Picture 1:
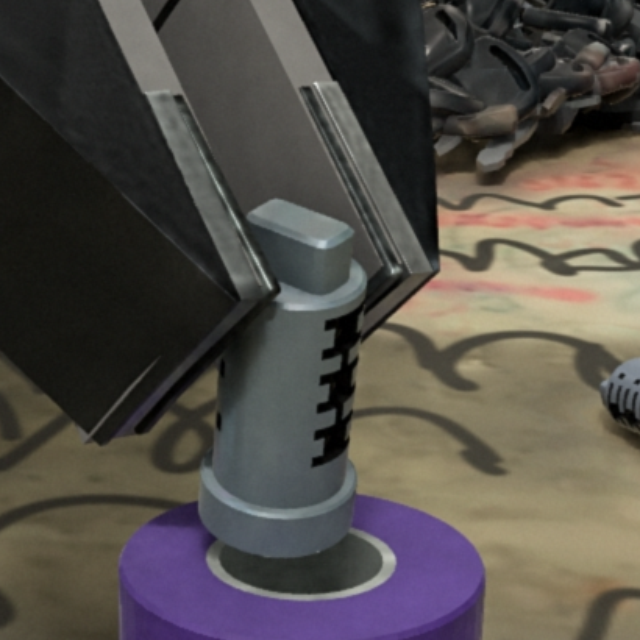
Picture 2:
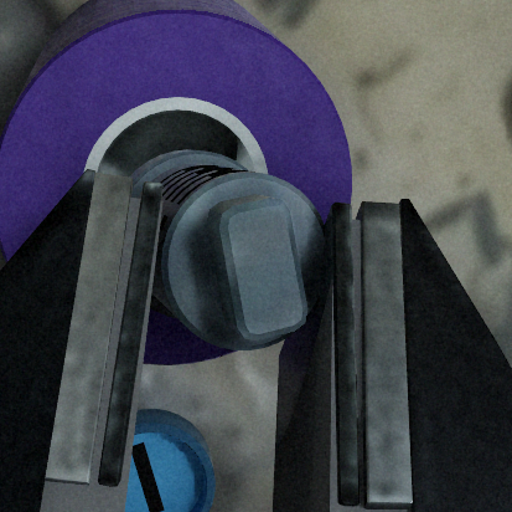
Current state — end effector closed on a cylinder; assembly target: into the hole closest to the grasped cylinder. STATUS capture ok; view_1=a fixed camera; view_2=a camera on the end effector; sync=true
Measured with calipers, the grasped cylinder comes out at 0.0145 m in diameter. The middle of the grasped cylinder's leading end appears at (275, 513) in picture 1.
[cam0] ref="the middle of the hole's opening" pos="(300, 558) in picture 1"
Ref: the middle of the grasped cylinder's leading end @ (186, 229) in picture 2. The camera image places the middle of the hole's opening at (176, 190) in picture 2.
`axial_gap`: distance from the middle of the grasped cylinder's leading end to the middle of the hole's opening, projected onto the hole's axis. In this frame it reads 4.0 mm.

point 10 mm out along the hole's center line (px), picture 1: (303, 460)
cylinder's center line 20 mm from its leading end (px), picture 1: (290, 330)
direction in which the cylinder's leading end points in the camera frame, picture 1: [-0.03, 0.83, 0.55]
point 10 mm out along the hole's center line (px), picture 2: (181, 218)
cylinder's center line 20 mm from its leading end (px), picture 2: (231, 252)
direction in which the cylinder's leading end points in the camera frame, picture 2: [-0.26, 0.13, 0.96]
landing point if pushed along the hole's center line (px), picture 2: (184, 218)
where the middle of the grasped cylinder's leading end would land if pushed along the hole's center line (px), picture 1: (274, 551)
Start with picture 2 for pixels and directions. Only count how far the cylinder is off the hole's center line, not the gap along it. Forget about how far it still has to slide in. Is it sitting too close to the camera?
No
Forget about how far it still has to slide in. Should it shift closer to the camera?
Yes
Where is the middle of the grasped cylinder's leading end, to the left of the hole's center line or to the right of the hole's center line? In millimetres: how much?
0.2 mm right
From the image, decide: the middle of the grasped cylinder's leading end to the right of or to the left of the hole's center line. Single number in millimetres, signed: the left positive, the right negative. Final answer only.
-0.2
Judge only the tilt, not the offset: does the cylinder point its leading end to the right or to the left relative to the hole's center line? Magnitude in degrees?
9 deg left
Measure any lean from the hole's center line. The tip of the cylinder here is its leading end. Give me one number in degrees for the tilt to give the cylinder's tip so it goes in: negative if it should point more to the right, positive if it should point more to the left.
-9°
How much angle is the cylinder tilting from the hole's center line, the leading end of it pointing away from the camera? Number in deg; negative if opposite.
9
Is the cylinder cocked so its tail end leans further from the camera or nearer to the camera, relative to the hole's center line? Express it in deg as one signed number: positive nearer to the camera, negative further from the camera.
9
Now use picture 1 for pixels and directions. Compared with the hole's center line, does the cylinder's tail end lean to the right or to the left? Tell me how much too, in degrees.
3 deg right
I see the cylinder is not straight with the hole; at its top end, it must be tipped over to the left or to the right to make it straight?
It must be tipped to the left.
